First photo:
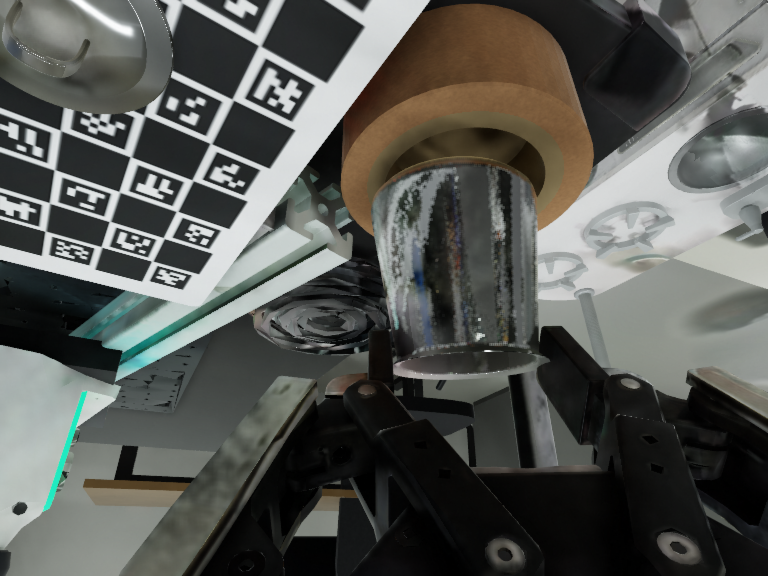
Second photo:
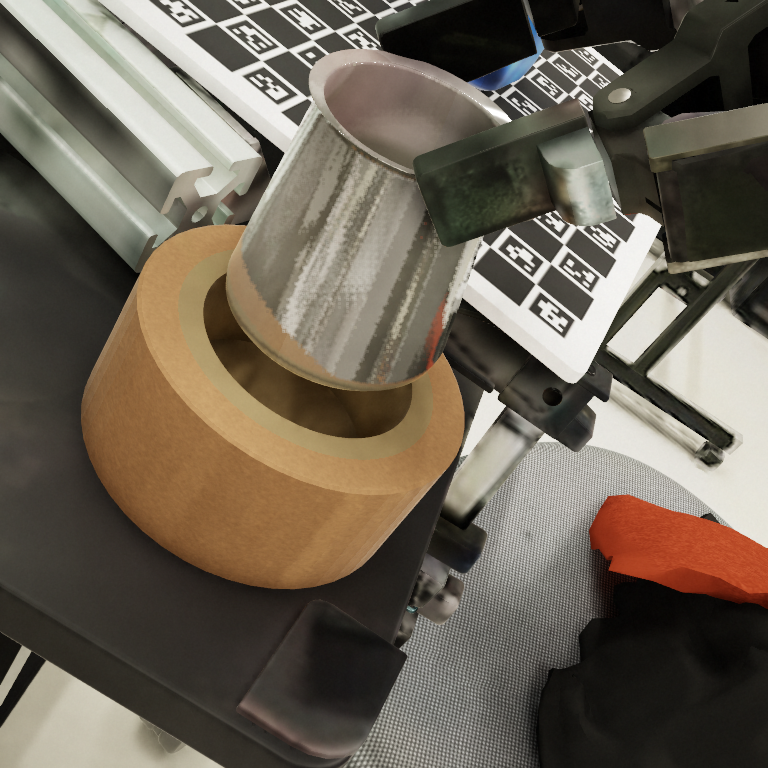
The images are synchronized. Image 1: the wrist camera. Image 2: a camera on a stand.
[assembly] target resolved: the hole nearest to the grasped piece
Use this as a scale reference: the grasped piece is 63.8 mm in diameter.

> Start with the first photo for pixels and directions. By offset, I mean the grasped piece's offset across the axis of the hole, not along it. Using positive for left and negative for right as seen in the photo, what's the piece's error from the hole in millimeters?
+5.3 mm

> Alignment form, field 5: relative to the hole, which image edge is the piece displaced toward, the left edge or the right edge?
Left edge

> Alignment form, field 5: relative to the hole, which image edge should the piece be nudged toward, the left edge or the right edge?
Right edge

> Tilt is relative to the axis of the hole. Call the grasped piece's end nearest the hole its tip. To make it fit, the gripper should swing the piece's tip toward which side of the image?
Left

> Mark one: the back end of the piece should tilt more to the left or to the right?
right

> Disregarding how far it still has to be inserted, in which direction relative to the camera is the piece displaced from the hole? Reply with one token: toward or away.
toward

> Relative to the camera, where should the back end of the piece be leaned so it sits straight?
Toward the camera
